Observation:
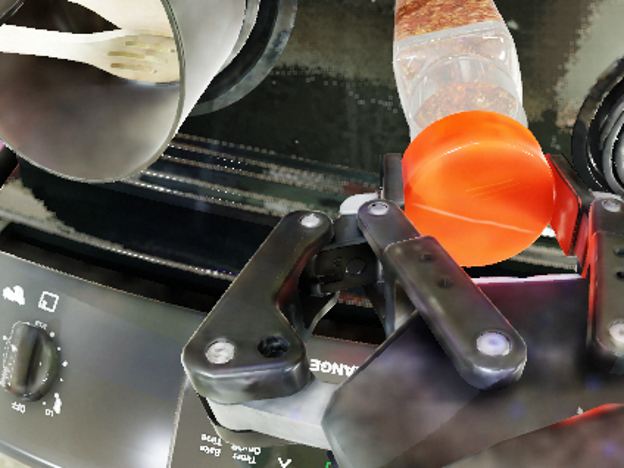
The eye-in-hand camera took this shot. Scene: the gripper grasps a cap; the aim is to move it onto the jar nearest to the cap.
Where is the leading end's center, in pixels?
(471, 175)

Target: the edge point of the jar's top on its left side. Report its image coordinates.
(411, 144)

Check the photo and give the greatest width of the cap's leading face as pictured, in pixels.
146 px

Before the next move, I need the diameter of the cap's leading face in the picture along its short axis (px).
119 px

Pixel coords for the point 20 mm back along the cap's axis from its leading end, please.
(480, 209)

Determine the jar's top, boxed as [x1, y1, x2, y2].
[410, 81, 527, 179]

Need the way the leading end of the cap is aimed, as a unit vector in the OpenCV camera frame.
[0.02, -0.58, 0.82]

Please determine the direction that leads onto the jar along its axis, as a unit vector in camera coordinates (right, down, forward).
[0.05, -0.66, 0.75]

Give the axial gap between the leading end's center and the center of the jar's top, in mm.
26.0 mm

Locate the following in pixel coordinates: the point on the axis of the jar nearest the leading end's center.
(476, 174)

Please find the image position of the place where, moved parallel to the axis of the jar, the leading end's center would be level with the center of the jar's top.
(465, 135)

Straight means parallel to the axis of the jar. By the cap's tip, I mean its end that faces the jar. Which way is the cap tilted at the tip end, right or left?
Left

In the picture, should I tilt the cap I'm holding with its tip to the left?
No

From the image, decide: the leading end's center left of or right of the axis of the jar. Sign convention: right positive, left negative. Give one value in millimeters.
-2.0

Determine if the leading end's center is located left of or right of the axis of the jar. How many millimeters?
left, 2.0 mm

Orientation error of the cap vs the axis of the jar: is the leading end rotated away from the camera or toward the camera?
away

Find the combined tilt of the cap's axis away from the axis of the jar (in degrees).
6 degrees
